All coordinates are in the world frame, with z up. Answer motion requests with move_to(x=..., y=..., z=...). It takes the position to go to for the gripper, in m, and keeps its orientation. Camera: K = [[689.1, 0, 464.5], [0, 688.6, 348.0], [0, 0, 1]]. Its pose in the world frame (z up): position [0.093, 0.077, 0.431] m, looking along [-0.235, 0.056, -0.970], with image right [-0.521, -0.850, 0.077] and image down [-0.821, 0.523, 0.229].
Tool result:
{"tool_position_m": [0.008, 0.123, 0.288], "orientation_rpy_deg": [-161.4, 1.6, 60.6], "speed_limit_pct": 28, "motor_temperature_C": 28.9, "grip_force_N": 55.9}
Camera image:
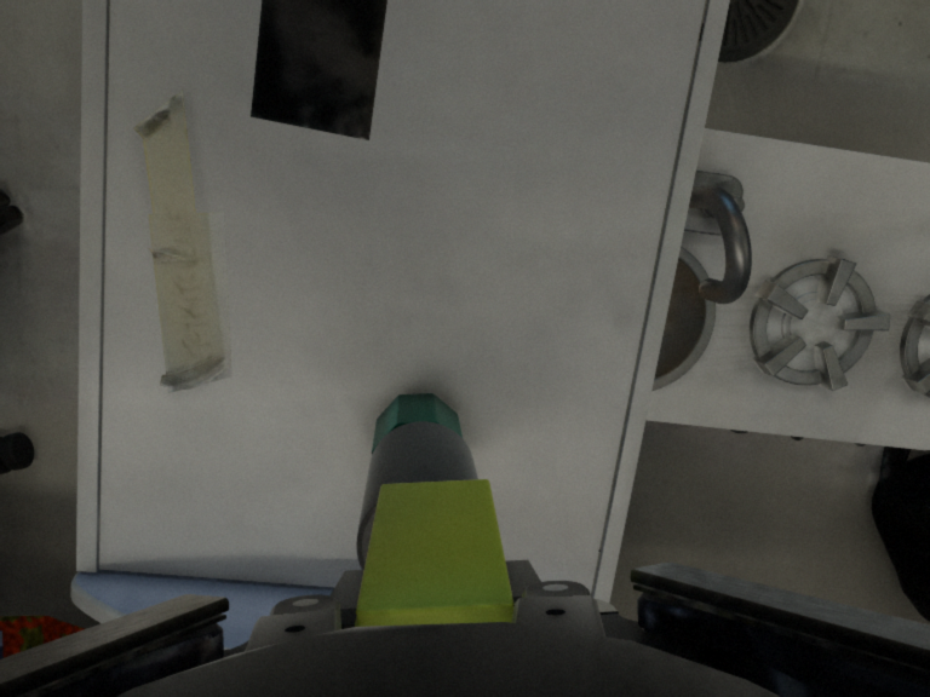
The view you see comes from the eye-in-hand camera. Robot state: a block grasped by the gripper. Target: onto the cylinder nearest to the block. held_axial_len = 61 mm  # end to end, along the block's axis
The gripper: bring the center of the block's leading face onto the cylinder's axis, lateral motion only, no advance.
move_to(x=-0.008, y=0.136, z=0.288)
